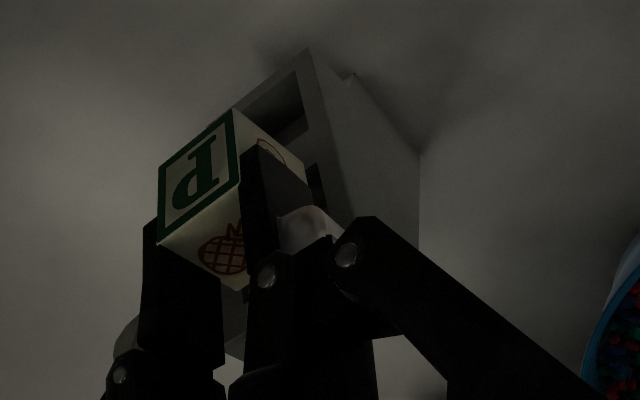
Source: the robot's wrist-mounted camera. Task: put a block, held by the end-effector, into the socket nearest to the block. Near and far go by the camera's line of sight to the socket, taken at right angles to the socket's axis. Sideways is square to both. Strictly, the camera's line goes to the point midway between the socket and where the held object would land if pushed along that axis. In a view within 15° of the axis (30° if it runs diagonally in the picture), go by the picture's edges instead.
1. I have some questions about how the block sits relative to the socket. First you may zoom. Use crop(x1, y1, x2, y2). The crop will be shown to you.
crop(150, 80, 470, 400)
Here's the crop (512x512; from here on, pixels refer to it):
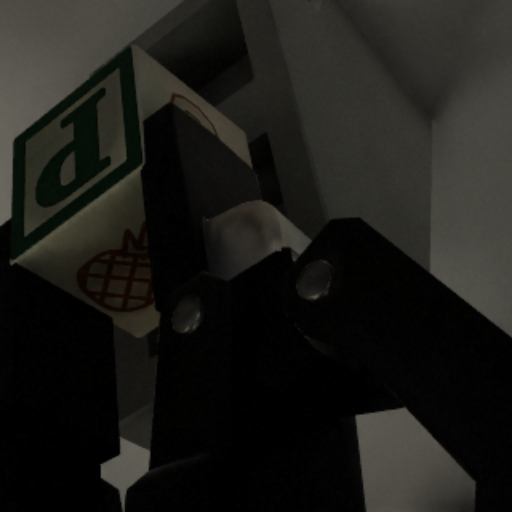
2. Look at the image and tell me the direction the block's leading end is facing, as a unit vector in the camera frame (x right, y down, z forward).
[0.62, 0.48, 0.62]
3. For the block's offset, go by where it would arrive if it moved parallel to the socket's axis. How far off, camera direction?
3.3 mm too close to the camera.
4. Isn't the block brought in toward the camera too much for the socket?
Yes
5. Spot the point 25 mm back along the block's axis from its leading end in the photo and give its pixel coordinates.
(92, 163)
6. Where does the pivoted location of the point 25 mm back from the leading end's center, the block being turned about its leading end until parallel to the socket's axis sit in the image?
(94, 163)
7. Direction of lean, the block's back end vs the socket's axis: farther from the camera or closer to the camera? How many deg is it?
farther, 1°
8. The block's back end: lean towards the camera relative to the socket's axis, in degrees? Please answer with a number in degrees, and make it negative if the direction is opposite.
-1
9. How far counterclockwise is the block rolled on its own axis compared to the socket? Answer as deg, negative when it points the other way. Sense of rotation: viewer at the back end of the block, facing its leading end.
0
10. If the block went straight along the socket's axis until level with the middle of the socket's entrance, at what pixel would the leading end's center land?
(217, 249)
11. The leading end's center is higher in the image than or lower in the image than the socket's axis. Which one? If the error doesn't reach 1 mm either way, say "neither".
neither
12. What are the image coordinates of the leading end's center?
(195, 234)
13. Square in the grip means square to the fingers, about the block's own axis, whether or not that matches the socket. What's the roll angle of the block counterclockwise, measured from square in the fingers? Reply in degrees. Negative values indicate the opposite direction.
0
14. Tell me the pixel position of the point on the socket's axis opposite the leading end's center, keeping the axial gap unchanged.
(187, 226)
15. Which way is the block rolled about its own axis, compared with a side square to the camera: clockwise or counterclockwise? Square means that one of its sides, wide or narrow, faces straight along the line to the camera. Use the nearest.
clockwise
